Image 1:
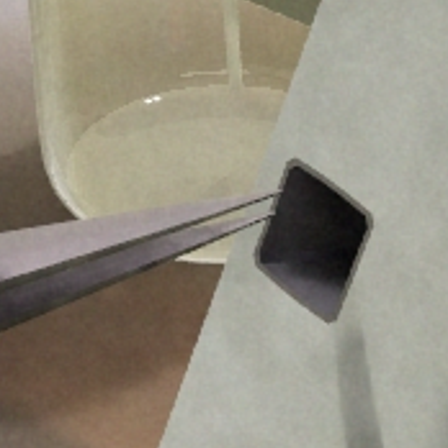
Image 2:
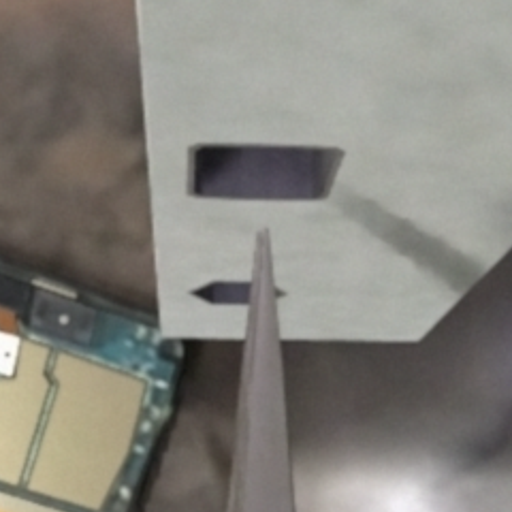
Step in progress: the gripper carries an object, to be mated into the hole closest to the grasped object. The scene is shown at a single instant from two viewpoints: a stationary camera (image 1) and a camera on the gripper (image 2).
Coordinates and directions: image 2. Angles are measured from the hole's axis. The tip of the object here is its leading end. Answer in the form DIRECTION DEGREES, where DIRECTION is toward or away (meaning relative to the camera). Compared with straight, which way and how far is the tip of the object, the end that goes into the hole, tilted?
toward 13
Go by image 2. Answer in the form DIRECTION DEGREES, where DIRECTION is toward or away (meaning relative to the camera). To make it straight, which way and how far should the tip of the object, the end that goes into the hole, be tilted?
away 13
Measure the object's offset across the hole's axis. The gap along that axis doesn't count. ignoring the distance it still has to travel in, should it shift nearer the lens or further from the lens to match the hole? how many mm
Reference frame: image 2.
further from the lens, 4.7 mm
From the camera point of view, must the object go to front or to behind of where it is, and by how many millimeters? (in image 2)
To behind, 4.7 mm
